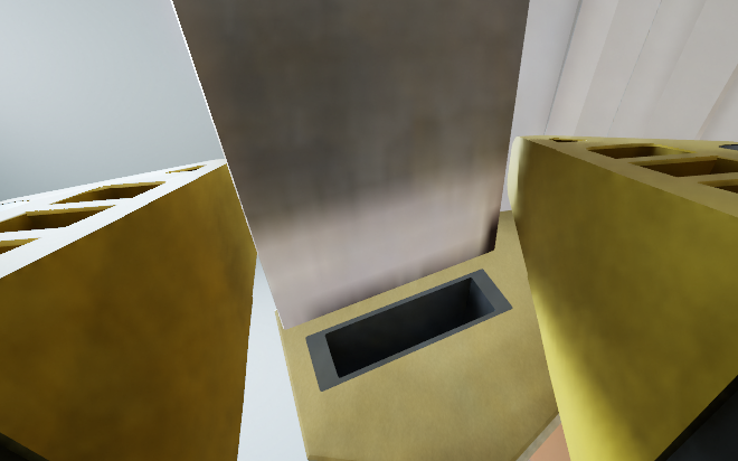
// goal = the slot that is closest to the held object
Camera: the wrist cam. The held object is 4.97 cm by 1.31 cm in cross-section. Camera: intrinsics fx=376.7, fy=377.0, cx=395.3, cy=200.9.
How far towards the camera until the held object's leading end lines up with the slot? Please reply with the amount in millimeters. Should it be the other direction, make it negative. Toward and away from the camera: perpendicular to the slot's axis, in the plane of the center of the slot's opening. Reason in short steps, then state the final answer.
Leading end at (387, 268), slot at (412, 322)
Gap along the axis ≈ 34.8 mm
Pushed straight in, it lands at (391, 344)
Its miss has a component of 22.1 px nearer to the camera
Scale that way ≈ 3.12 px/mm
Offset = 22.1 / 3.12 = 7.1 mm
Final answer: -7.1

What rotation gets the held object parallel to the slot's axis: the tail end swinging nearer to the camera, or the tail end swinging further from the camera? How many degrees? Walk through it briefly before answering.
If it were straight, the held object would be seen about 39° from end-on
It's seen about 45° from end-on
Its tail end leans 45 - 39 = 6° further from the camera, so its leading end points nearer to the camera
Final answer: 6° nearer

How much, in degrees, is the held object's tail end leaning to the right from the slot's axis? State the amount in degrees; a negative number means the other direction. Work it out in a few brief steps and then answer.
Leading end at (387, 268)
50 mm back along its center line: (369, 31)
If it were straight, that would be at (376, 41)
The difference has a component of 8.8 px to the left
At about 6.84 px/mm, that's 8.8 / 6.84 = 1.3 mm
Its tail end leans asin(1.3 / 50) = 1° that way, so its leading end points to the right
Final answer: -1

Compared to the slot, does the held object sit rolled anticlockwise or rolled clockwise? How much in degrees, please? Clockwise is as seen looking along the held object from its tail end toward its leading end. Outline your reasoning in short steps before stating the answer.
Across its leading end, its midline runs from (278, 307) to (479, 235)
Matched to the slot, that would run from (277, 305) to (480, 236)
So it's rolled about 1° anticlockwise
Final answer: 1° anticlockwise

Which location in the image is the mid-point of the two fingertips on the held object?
(382, 166)

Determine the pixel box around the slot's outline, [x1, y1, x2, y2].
[324, 276, 496, 378]

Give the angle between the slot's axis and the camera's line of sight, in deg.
31

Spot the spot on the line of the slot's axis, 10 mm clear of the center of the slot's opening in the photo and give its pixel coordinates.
(412, 303)

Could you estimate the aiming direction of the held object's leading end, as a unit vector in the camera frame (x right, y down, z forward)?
[0.04, 0.82, 0.57]
